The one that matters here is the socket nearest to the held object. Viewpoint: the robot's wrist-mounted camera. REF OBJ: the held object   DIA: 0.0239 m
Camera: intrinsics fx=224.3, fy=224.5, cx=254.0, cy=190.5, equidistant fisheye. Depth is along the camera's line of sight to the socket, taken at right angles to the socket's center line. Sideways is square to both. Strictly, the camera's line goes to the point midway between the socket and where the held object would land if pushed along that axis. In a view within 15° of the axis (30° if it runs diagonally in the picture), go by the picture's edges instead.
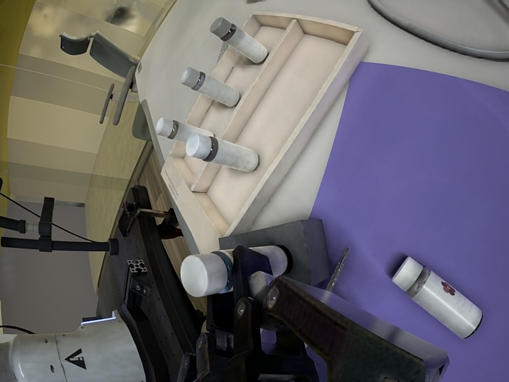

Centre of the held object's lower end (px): (274, 261)
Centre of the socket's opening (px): (278, 260)
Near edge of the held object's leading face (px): (287, 257)
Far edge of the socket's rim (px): (265, 263)
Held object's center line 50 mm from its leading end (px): (230, 270)
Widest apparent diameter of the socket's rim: 33 px
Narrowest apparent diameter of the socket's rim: 27 px
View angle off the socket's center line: 35.9°
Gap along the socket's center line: 4.9 mm
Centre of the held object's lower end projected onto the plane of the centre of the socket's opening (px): (278, 260)
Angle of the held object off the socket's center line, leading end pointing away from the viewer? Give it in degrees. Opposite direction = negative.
6.0
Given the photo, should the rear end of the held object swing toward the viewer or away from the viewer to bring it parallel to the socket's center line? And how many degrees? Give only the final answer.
Away, 6.0°
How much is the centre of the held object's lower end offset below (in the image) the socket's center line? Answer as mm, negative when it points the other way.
-0.5
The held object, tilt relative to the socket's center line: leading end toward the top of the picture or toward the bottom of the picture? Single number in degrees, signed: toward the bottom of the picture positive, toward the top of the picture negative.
0.5
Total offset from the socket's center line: 0.5 mm
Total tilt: 6.0°
